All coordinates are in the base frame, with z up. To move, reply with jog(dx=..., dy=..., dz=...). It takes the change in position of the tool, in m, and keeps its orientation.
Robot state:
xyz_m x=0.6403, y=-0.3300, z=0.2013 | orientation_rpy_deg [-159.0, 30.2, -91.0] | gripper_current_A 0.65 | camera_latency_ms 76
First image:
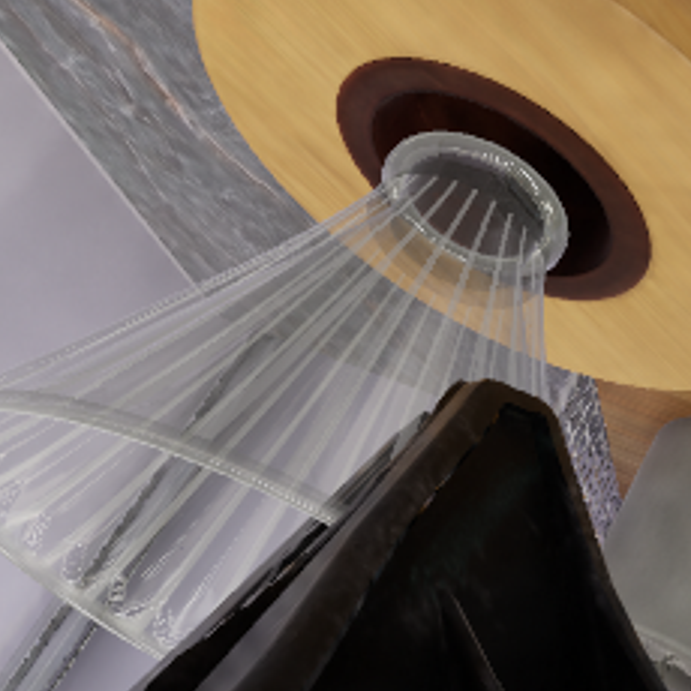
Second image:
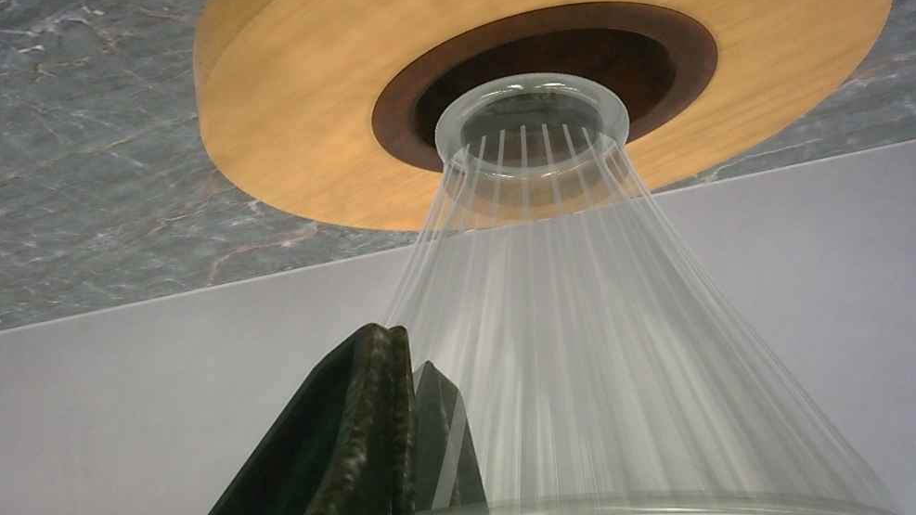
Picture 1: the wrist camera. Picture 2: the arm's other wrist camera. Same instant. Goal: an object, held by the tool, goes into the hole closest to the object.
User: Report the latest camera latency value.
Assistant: 76 ms
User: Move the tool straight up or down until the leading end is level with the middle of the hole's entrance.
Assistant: jog(dx=0.0000, dy=0.0000, dz=-0.0051)
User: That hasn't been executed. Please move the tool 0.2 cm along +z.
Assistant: jog(dx=0.0000, dy=0.0000, dz=0.0020)
